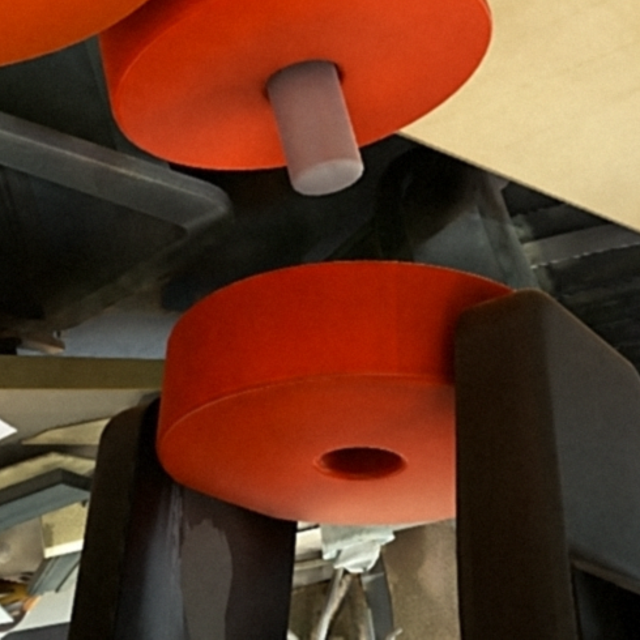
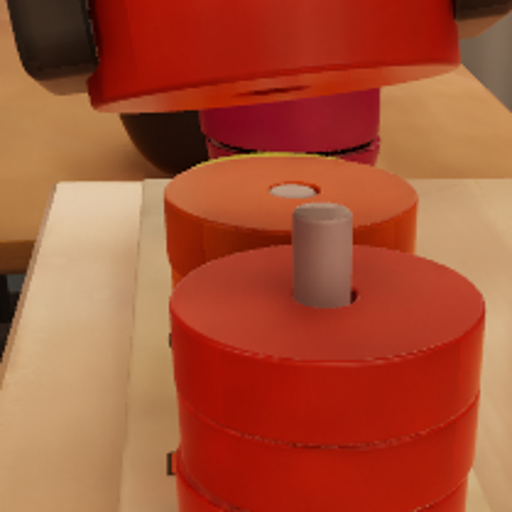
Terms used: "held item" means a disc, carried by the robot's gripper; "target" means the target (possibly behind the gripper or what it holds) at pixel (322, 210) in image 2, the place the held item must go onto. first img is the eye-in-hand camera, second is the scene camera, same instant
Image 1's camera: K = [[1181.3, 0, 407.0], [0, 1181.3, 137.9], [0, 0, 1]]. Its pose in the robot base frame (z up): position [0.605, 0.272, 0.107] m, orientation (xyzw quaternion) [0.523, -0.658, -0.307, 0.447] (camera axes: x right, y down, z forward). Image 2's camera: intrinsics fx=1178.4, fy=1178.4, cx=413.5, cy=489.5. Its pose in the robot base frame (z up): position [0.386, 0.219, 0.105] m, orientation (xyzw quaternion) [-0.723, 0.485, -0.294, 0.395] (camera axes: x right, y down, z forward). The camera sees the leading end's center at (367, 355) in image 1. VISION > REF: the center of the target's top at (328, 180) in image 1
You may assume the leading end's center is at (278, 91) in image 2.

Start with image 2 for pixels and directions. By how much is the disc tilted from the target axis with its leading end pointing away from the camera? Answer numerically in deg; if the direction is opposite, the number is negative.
-16
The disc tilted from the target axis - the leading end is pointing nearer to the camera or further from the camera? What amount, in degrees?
nearer, 16 degrees
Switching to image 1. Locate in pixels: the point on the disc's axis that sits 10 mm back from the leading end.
(366, 459)
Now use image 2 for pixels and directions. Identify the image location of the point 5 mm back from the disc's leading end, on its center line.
(271, 38)
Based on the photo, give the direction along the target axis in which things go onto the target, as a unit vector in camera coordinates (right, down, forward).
[-0.04, 0.86, 0.52]
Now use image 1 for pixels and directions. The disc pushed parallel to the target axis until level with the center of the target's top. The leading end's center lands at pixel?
(330, 216)
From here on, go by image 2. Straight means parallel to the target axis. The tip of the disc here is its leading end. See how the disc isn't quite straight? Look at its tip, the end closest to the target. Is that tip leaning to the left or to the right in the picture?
Right
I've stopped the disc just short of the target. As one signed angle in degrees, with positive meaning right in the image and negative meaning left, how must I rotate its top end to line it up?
8°
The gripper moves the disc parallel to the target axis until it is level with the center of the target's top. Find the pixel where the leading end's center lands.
(281, 231)
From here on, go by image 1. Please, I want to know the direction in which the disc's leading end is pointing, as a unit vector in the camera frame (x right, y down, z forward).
[-0.01, -0.82, 0.58]
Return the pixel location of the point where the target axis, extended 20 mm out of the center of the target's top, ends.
(384, 388)
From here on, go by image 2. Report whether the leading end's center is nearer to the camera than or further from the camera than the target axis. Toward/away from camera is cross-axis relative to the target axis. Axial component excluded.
nearer
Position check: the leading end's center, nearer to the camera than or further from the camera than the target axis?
nearer
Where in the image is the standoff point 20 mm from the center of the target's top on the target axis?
(322, 21)
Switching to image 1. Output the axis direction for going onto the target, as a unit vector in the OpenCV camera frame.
[-0.27, -0.87, 0.41]
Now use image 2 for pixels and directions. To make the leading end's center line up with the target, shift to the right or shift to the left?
right
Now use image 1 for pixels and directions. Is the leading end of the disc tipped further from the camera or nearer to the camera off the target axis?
further
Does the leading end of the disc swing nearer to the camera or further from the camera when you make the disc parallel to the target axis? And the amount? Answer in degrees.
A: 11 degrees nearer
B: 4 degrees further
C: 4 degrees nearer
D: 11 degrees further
A
